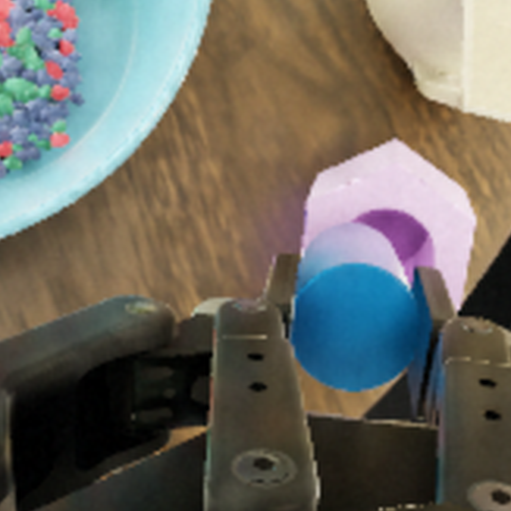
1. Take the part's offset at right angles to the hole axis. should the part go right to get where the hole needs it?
yes
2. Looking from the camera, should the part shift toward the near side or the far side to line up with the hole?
Near side
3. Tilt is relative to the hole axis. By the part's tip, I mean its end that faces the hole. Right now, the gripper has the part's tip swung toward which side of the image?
Left
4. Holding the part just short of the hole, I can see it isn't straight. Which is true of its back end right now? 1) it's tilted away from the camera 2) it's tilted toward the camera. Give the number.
2
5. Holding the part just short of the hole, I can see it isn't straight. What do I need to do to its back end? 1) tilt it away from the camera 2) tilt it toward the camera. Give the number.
1
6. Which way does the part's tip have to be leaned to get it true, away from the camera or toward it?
Toward
